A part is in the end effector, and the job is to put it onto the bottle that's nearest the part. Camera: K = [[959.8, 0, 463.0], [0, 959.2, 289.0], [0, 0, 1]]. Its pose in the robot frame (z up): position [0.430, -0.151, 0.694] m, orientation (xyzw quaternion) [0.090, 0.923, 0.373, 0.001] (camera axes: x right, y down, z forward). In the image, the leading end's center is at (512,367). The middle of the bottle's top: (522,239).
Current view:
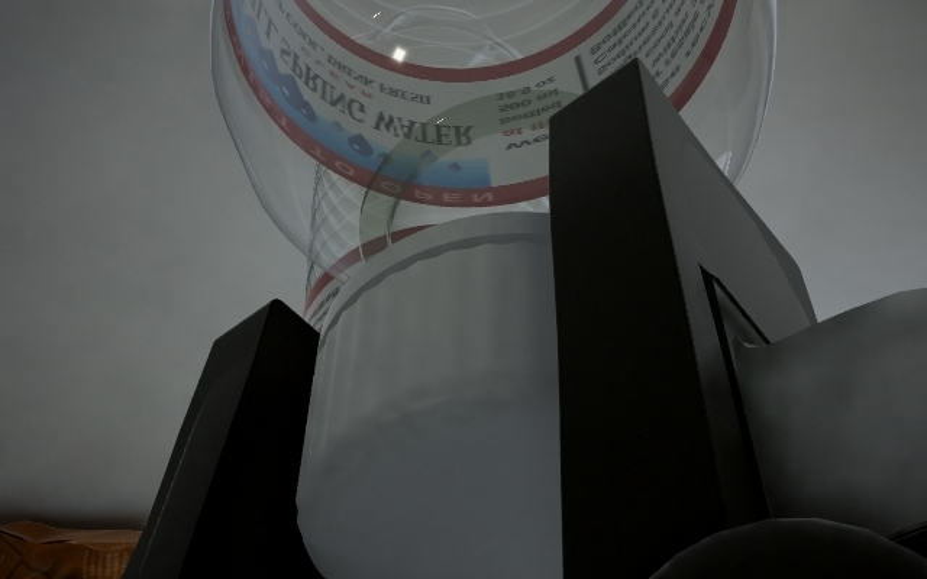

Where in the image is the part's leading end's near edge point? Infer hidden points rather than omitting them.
(486,212)
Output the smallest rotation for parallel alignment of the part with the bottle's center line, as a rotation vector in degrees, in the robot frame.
[-4, -3, 0]
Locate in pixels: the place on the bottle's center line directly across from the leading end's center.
(550,401)
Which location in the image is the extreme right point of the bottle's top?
(687,214)
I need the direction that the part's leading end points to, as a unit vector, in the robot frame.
[-0.06, 0.06, -1.00]
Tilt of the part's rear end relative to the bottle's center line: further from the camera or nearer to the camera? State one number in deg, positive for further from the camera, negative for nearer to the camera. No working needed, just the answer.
-4
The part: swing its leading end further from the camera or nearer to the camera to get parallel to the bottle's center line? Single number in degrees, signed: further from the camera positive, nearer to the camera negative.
-4
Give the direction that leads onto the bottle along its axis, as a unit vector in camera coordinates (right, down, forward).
[-0.07, -0.69, 0.72]
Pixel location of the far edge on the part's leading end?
(531,487)
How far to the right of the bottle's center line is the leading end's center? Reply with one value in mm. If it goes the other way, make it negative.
-2
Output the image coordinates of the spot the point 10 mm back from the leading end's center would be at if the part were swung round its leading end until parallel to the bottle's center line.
(527,481)
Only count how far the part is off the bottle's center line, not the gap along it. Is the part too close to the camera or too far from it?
Too close
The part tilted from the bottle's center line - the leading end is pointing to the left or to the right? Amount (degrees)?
3 degrees right
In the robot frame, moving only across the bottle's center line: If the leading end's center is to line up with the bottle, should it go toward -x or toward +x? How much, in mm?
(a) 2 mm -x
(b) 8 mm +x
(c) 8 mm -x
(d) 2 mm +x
a
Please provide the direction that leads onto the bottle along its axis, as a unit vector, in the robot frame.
[0.00, 0.00, -1.00]
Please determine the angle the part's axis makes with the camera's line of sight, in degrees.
45
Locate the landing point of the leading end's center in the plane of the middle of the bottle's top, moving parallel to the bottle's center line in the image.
(490,205)
